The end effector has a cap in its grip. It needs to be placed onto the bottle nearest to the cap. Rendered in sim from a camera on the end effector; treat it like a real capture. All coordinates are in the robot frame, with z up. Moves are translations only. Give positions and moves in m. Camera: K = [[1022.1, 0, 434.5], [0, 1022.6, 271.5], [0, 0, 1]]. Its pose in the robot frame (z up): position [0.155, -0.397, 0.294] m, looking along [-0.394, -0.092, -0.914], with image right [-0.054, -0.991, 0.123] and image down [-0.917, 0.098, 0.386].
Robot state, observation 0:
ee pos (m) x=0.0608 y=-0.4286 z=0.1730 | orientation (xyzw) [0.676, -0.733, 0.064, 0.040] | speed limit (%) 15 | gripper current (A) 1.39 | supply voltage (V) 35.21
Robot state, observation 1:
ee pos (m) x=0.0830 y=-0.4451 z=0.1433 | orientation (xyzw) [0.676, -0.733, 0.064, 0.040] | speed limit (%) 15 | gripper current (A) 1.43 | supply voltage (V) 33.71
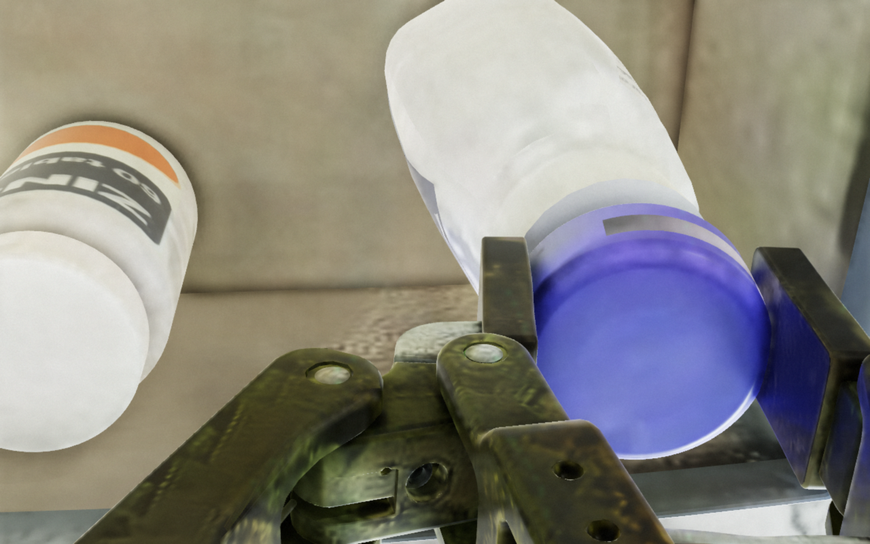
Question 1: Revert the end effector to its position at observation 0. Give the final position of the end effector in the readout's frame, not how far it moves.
x=0.0608 y=-0.4286 z=0.1730
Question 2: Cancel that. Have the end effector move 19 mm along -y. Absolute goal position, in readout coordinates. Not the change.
x=0.0830 y=-0.4641 z=0.1433
